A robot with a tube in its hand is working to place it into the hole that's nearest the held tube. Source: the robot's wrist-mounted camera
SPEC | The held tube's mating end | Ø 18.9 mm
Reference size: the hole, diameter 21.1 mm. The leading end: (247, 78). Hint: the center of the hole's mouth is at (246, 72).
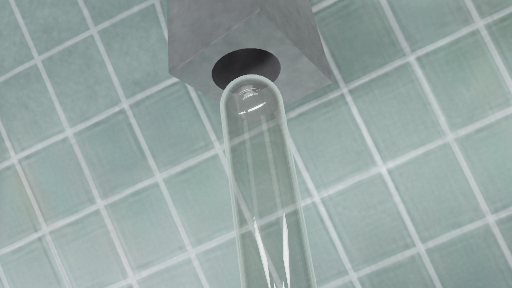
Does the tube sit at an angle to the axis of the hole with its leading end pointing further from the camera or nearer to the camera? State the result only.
nearer
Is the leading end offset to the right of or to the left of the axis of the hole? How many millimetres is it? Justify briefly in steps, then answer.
Leading end at (247, 78), hole at (246, 72)
Gap along the axis ≈ 0.6 mm
Pushed straight in, it lands at (247, 77)
Its miss has a component of 0.0 px to the right
Scale that way ≈ 3.25 px/mm
Offset = 0.0 / 3.25 = 0.0 mm
Answer: 0.0 mm
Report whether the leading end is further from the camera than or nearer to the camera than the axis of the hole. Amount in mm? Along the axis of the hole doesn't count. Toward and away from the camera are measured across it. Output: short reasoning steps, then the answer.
Leading end at (247, 78), hole at (246, 72)
Gap along the axis ≈ 0.6 mm
Pushed straight in, it lands at (247, 77)
Its miss has a component of 4.5 px further from the camera
Scale that way ≈ 2.07 px/mm
Offset = 4.5 / 2.07 = 2.2 mm
Answer: 2.2 mm further
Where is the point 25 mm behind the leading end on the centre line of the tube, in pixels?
(259, 155)
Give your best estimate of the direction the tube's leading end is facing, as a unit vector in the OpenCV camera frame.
[-0.14, -0.94, 0.31]
